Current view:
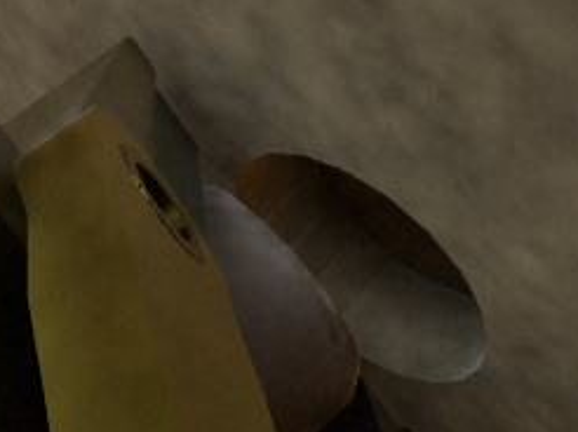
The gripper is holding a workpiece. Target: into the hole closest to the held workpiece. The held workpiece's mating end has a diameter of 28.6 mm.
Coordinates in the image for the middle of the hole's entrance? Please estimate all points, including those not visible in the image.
(354, 271)
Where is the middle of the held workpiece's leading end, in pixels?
(259, 274)
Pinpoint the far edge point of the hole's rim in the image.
(307, 317)
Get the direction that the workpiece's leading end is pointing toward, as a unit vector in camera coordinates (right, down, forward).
[0.74, -0.65, 0.19]
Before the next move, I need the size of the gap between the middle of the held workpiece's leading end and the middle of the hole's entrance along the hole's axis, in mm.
7.2
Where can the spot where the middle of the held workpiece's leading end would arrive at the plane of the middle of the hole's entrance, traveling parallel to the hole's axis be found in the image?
(305, 224)
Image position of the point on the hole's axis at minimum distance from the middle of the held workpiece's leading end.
(308, 321)
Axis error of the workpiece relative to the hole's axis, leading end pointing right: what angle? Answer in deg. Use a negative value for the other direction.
+5
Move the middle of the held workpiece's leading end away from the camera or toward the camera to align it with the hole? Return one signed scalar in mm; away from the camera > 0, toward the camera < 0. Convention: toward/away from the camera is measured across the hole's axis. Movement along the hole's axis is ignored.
+0.6
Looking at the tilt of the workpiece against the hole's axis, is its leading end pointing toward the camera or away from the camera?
toward
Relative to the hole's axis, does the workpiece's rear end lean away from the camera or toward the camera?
away
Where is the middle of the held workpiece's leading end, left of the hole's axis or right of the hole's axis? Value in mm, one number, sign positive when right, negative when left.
-6.4
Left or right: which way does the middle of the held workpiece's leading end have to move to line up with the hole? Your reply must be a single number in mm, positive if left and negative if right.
-6.4
